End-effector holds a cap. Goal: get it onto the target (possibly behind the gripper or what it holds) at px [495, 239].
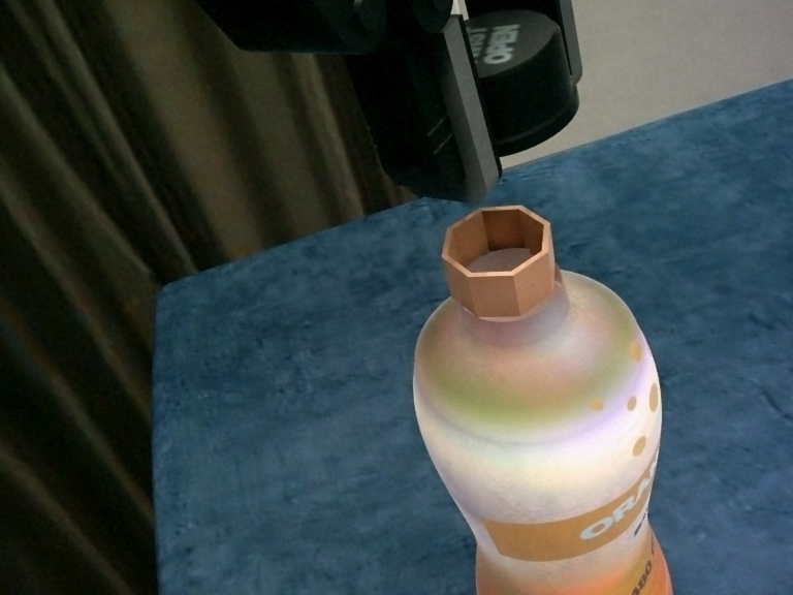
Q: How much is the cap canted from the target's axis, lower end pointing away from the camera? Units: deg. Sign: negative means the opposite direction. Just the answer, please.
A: -3.8

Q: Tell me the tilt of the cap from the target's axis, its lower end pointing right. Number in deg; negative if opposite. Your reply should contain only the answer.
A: +4.6

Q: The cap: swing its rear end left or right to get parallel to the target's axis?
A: Right

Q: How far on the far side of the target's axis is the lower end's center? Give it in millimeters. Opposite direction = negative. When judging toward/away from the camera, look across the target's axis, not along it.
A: -1.9

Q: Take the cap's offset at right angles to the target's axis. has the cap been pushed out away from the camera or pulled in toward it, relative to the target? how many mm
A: pulled in toward the camera, 1.9 mm
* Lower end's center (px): (502, 116)
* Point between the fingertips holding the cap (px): (490, 112)
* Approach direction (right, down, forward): [0.21, 0.71, 0.67]
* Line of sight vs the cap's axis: 61.4 degrees
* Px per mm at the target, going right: 4.2
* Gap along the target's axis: 35.1 mm
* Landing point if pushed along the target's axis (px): (521, 240)
